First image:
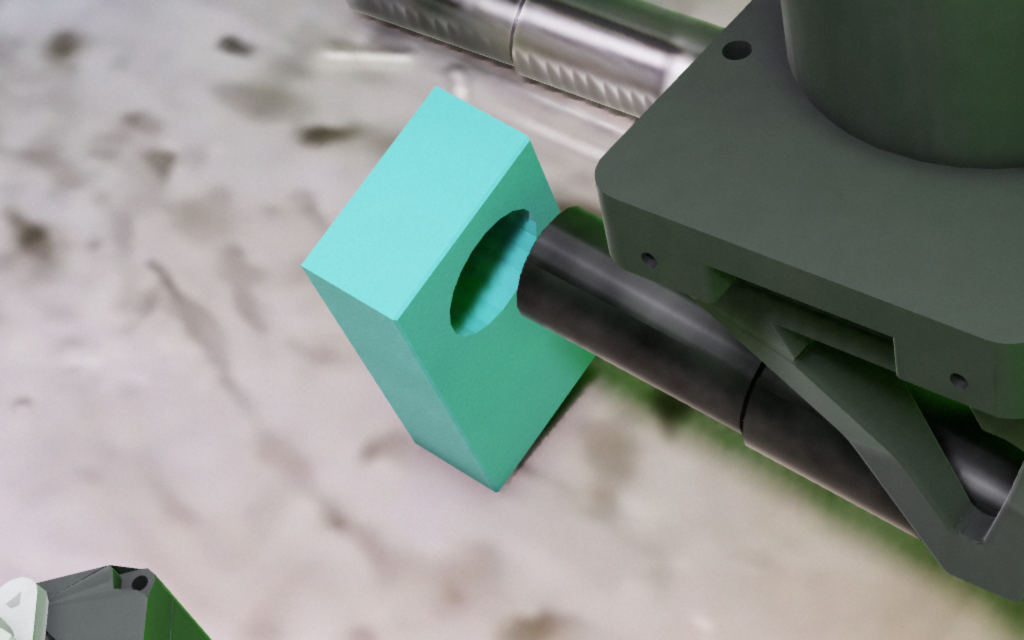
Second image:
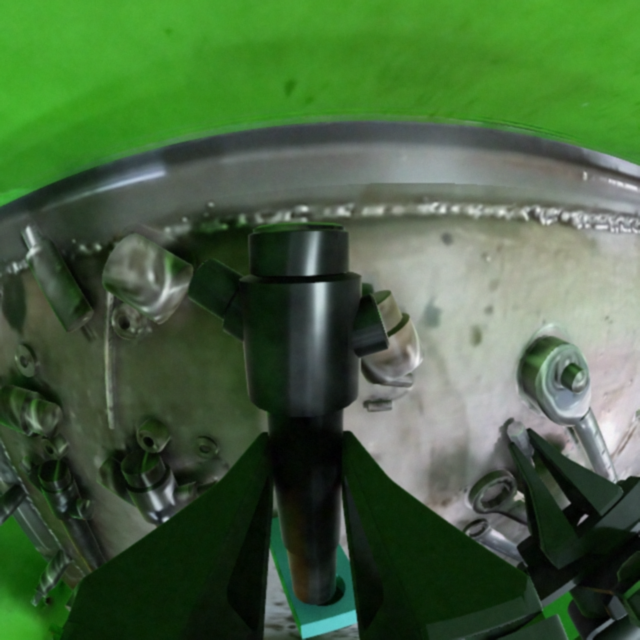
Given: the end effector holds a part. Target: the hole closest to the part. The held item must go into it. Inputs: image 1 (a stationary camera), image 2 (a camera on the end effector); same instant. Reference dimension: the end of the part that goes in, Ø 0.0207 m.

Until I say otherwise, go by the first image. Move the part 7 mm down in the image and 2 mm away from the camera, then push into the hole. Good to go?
Yes. It's already straight, so go ahead.
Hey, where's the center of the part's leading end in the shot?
[549, 260]
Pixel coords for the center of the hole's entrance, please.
[493, 272]
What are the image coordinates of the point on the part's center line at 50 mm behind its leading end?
[801, 393]
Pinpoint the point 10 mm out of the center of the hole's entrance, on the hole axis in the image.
[540, 299]
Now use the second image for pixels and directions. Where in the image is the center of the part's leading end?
[314, 588]
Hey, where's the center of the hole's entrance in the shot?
[322, 587]
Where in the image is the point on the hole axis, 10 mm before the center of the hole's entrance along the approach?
[322, 578]
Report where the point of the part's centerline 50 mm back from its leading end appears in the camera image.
[310, 531]
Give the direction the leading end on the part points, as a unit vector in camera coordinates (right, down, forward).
[0.02, 0.97, 0.23]
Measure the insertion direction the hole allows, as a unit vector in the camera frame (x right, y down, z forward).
[-0.01, 0.98, 0.22]
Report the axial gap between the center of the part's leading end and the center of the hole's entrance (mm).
9 mm
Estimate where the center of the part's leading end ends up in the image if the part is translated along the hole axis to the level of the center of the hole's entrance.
[314, 596]
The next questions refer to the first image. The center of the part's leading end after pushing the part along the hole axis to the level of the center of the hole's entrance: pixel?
[507, 236]
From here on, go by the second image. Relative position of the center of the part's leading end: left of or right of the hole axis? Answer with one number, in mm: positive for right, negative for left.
-4
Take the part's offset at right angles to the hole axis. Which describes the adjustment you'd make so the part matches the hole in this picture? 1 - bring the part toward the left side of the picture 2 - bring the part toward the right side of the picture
2
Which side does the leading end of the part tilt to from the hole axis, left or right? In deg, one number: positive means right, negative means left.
1
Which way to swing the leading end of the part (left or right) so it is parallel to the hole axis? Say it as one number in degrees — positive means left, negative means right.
1
